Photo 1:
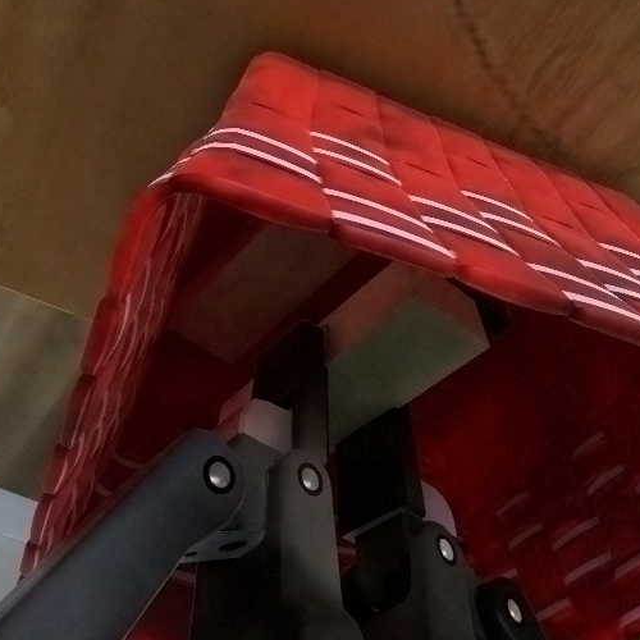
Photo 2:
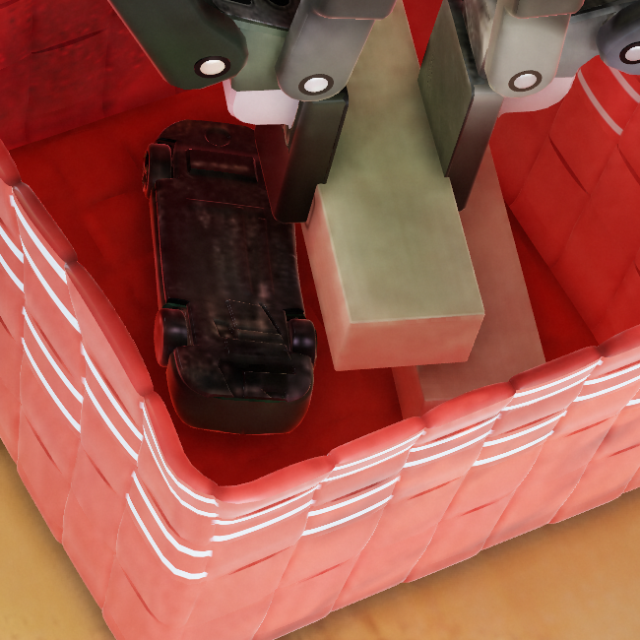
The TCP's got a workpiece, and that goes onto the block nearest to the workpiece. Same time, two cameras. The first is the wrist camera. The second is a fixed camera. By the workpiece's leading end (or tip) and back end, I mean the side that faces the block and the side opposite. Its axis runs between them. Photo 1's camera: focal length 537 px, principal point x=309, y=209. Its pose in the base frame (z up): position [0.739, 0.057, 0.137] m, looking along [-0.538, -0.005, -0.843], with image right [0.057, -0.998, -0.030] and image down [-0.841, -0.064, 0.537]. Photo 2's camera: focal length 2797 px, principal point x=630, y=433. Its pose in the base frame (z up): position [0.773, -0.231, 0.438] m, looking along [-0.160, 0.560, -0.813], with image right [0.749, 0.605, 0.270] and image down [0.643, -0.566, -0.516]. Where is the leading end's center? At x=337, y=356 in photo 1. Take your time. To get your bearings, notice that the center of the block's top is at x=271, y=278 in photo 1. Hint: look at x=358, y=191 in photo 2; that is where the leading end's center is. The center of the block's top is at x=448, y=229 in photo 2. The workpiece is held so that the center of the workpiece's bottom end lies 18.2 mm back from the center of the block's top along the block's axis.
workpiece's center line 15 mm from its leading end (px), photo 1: x=338, y=404
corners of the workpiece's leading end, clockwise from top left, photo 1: x=221, y=404, x=405, y=249, x=475, y=300, x=285, y=437
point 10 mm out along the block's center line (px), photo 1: x=268, y=302
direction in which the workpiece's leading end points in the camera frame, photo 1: [0.03, -0.55, 0.84]
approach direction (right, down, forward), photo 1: [0.03, -0.54, 0.84]
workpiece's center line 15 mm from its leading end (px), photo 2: x=373, y=141
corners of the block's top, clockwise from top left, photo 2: x=345, y=73, x=472, y=70, x=556, y=393, x=422, y=402
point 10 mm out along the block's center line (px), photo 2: x=460, y=198
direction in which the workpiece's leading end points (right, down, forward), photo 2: [-0.26, 0.52, 0.81]
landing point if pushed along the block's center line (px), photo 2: x=339, y=249
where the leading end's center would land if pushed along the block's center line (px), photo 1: x=336, y=309

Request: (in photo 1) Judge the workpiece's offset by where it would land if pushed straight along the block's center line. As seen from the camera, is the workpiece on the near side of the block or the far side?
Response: far

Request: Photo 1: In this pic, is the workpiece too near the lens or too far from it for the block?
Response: Too far

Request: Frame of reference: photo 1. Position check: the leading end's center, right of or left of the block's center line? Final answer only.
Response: right

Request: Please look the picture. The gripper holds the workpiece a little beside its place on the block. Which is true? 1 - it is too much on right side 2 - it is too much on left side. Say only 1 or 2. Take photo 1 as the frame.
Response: 1

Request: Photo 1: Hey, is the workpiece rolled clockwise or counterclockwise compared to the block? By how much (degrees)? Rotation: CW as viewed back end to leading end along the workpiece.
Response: counterclockwise, 0.6 deg

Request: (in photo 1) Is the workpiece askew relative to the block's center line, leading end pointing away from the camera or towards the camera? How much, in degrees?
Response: towards, 0.7 deg
